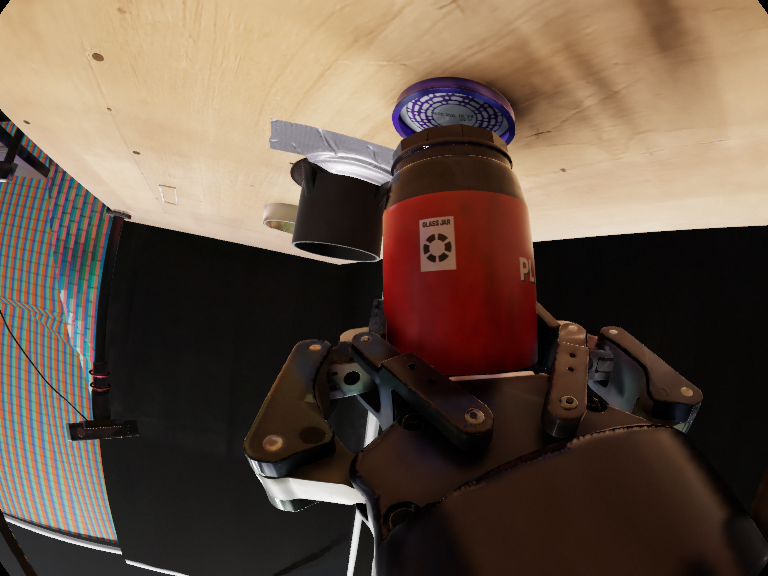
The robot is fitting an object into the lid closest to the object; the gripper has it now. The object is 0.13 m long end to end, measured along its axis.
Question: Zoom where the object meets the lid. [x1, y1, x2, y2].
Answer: [180, 20, 630, 470]
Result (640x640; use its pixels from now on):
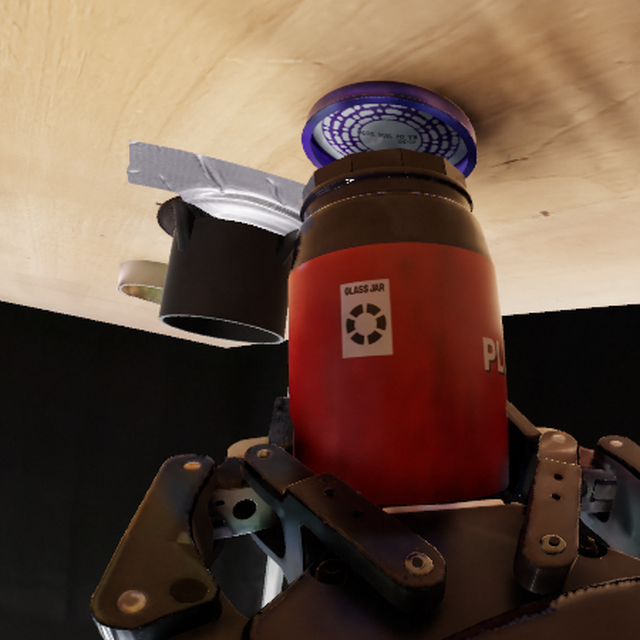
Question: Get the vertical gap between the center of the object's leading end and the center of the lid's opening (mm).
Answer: 16.3 mm
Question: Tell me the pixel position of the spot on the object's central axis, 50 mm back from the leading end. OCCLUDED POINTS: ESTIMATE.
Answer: (394, 322)
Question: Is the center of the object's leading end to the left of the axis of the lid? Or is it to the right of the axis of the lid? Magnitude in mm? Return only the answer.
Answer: left, 0.4 mm
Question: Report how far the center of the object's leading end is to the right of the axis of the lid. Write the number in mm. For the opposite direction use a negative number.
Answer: -0.4
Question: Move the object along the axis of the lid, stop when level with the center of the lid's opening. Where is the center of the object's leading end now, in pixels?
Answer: (387, 154)
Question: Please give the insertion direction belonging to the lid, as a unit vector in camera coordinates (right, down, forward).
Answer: [0.15, -0.99, 0.07]
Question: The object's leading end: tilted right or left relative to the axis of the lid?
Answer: left
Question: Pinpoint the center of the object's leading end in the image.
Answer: (384, 190)
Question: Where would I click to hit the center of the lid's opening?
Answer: (388, 153)
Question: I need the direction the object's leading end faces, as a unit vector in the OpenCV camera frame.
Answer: [-0.02, -1.00, 0.09]
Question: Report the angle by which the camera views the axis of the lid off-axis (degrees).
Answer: 56 deg
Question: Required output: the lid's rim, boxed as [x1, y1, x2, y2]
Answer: [311, 103, 467, 191]
